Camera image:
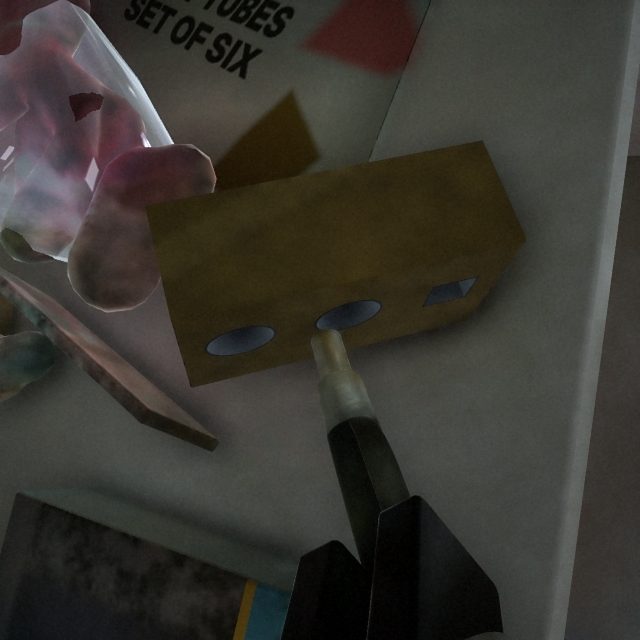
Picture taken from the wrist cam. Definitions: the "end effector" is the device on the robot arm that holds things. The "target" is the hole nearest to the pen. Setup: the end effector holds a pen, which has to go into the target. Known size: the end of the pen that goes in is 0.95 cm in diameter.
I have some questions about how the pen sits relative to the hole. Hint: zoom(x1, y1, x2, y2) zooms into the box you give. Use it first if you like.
zoom(190, 240, 430, 480)
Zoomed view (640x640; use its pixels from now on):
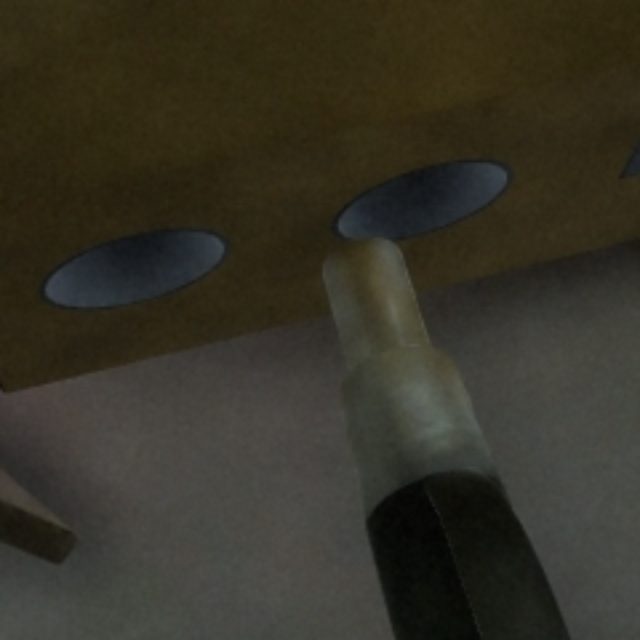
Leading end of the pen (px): (361, 261)
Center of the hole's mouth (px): (422, 202)
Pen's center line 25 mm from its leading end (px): (451, 545)
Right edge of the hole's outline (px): (506, 176)
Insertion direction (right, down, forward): [-0.28, -0.90, 0.34]
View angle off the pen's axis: 52 degrees
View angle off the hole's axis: 70 degrees
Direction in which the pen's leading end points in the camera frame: [-0.23, -0.73, 0.64]
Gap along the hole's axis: 4 mm
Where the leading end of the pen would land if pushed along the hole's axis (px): (344, 208)
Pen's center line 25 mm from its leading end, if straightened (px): (461, 584)
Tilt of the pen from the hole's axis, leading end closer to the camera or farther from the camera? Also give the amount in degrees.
Farther, 19 degrees
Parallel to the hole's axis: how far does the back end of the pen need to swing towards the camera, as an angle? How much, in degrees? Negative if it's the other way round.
-19
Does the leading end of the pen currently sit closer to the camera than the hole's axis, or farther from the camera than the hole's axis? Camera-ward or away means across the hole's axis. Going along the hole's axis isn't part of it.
Closer
